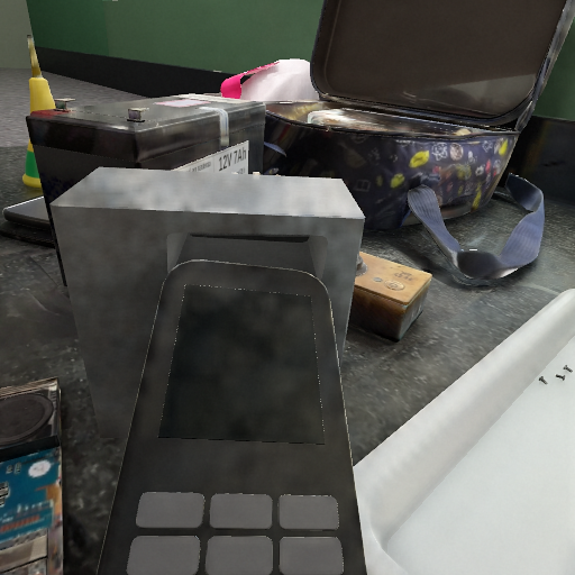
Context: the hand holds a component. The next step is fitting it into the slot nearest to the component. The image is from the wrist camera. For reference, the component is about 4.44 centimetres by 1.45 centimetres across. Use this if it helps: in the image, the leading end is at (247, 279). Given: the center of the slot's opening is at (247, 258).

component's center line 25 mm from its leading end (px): (244, 352)
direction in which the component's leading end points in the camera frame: [-0.04, -0.72, 0.69]
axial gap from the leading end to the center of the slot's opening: 7.3 mm
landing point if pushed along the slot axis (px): (248, 268)
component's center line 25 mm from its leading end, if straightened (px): (245, 330)

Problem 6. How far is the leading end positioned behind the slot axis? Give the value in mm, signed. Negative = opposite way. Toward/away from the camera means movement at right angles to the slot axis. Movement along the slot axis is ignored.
3.0

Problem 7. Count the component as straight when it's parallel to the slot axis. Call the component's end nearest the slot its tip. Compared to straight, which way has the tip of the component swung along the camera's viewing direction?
Toward the camera

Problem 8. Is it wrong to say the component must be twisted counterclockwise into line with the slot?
No

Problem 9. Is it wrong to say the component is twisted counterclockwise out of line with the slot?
Yes
